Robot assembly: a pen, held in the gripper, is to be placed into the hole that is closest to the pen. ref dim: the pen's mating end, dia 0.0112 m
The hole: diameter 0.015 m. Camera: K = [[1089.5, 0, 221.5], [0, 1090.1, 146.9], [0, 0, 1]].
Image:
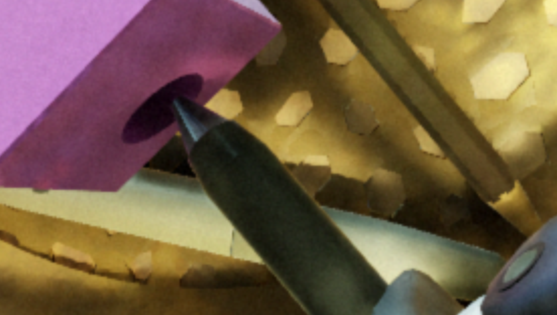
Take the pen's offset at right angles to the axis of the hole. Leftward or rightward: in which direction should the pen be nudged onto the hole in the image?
Leftward
